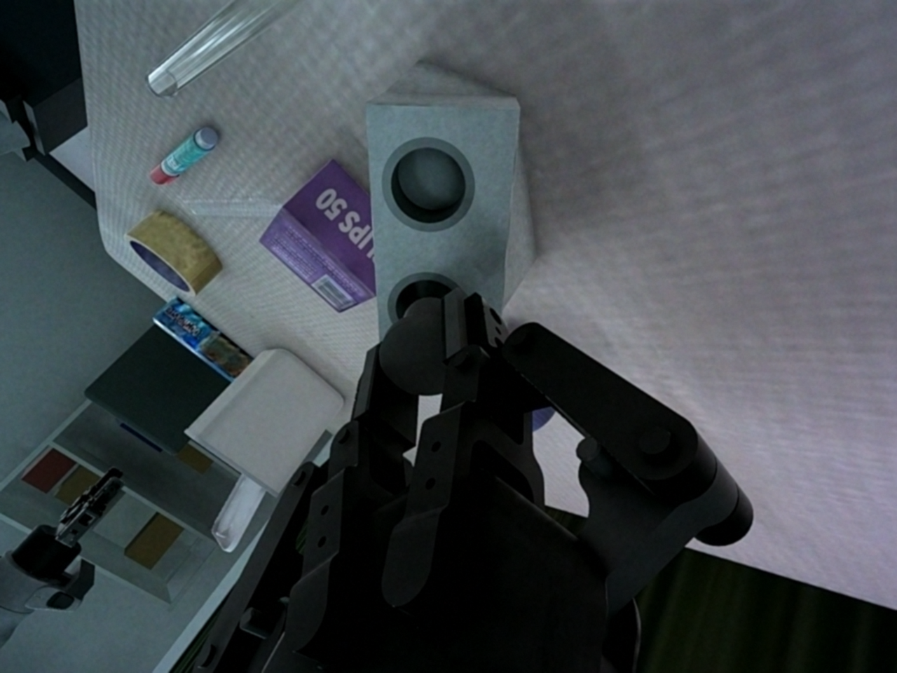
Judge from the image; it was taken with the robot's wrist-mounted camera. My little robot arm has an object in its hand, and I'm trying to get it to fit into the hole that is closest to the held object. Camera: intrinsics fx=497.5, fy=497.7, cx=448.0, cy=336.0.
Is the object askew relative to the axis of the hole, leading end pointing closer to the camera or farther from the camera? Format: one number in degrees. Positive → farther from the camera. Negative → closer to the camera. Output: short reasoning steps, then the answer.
If it were straight, the object would be seen about 30° from end-on
It's seen about 29° from end-on
Its back end leans 30 - 29 = 1° closer to the camera, so its leading end points farther from the camera
So: 1
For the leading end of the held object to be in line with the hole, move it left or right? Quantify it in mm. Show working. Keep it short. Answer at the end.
Leading end at [432, 321], hole at [428, 309]
Gap along the axis ≈ 8.1 mm
Pushed straight in, it lands at [433, 311]
Its miss has a component of 6.1 px right
Scale that way ≈ 2.53 px/mm
Offset = 6.1 / 2.53 = 2.4 mm
So: Left, 2.4 mm
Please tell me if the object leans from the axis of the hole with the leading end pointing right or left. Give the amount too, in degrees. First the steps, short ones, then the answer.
Leading end at [432, 321]
20 mm back along its center line: [426, 349]
If it were straight, that would be at [426, 349]
The difference has a component of 0.4 px left
At about 2.88 px/mm, that's 0.4 / 2.88 = 0.1 mm
Its back end leans asin(0.1 / 20) = 0° that way
So: 0°
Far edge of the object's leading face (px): [427, 344]
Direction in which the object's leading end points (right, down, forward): [0.07, -0.51, 0.86]
